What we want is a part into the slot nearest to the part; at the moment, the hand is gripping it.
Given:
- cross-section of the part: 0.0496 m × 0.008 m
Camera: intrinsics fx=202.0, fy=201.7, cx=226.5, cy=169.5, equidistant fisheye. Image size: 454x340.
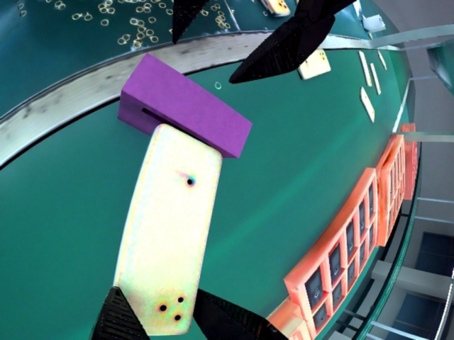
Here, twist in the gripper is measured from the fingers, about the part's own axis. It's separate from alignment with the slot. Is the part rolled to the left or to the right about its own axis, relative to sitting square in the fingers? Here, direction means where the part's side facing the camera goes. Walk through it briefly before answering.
Across its leading end, its midline runs from (160, 123) to (219, 153)
Square in the fingers, that would run from (165, 120) to (213, 154)
So it's rolled about 14° to the left
Answer: left

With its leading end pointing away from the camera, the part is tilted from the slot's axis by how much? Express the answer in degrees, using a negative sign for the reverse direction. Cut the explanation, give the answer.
13

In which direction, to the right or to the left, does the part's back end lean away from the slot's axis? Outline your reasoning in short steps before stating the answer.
Leading end at (191, 139)
50 mm back along its center line: (171, 217)
If it were straight, that would be at (159, 212)
The difference has a component of 11.4 px to the right
At about 1.7 px/mm, that's 11.4 / 1.7 = 6.7 mm
Its back end leans asin(6.7 / 50) = 8° that way, so its leading end points to the left
Answer: right

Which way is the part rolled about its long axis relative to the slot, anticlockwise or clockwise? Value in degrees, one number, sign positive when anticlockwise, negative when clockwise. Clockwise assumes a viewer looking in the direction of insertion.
-3

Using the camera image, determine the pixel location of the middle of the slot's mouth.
(177, 128)

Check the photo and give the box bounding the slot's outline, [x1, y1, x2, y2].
[141, 107, 212, 147]

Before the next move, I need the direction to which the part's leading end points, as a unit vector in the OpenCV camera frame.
[0.17, -0.92, 0.36]

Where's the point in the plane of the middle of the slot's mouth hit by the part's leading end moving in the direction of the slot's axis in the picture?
(193, 135)
